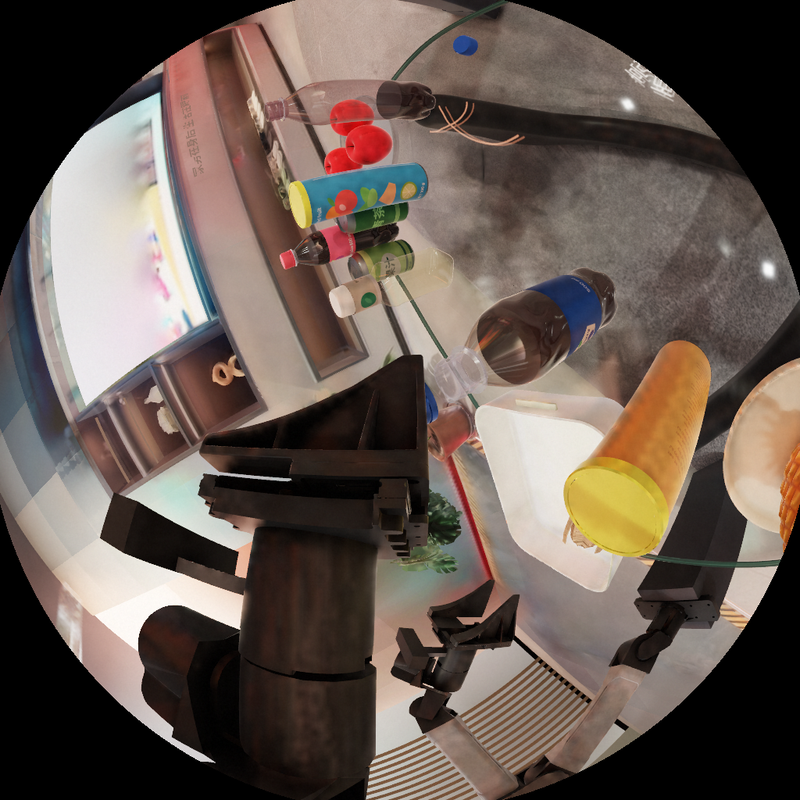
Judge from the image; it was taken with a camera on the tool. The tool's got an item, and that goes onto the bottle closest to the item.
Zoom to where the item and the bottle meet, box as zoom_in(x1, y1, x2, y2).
zoom_in(400, 330, 500, 430)
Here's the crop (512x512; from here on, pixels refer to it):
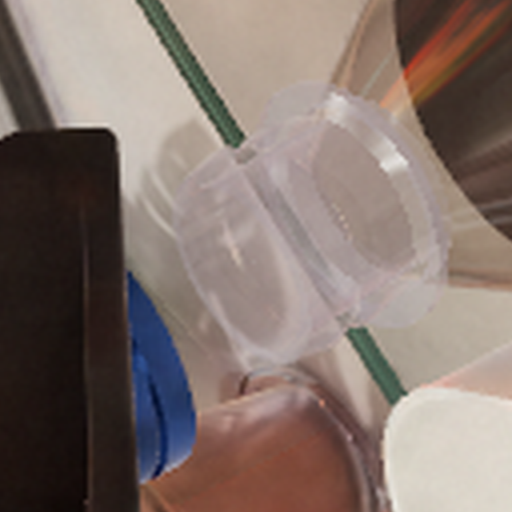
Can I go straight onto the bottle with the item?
Yes. It's lined up and straight, so slide it straight on.
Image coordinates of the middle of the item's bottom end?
x=110, y=344
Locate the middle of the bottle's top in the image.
x=238, y=270
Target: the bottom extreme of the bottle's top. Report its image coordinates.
x=293, y=364
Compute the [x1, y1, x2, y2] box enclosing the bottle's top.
[171, 172, 311, 365]
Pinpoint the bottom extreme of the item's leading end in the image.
x=178, y=464
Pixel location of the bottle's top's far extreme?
x=197, y=294
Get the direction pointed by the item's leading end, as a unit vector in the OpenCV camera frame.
[0.83, -0.46, 0.31]
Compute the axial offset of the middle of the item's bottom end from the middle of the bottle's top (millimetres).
19.0 mm
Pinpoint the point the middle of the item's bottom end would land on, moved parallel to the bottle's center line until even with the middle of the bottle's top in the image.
x=239, y=269
